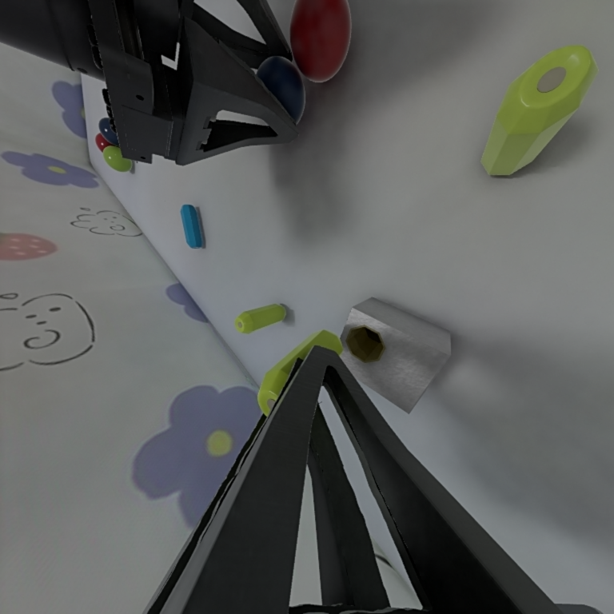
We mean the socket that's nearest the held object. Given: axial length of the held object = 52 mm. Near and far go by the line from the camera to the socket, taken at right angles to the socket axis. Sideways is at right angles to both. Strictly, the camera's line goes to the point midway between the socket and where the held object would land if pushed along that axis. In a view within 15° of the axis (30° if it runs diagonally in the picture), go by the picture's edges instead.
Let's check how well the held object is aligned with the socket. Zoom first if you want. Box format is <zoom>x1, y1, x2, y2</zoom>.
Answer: <zoom>210, 280, 420, 490</zoom>
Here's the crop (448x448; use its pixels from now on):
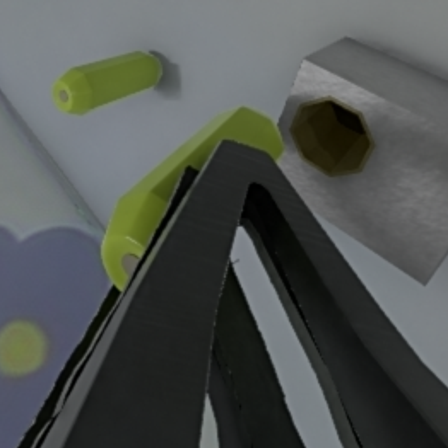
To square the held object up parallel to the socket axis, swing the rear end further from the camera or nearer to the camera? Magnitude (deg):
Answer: Further, 1°
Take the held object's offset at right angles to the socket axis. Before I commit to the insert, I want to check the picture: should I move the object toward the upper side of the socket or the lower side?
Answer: Move it toward the lower side in the picture.
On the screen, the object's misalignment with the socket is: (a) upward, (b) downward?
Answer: (a) upward
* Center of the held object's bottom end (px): (256, 131)
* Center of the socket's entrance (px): (329, 137)
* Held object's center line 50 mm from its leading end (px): (139, 261)
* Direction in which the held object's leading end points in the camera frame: [0.48, -0.28, 0.83]
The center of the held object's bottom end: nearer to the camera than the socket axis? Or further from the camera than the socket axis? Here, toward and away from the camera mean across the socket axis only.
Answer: Further
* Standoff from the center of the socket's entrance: 16 mm
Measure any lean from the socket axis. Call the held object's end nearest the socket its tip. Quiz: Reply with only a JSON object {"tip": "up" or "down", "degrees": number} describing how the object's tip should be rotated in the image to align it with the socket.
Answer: {"tip": "down", "degrees": 8}
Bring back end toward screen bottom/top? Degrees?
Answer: Toward screen top, 8°
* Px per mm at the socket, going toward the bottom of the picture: 3.8
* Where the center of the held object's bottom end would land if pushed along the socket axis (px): (281, 113)
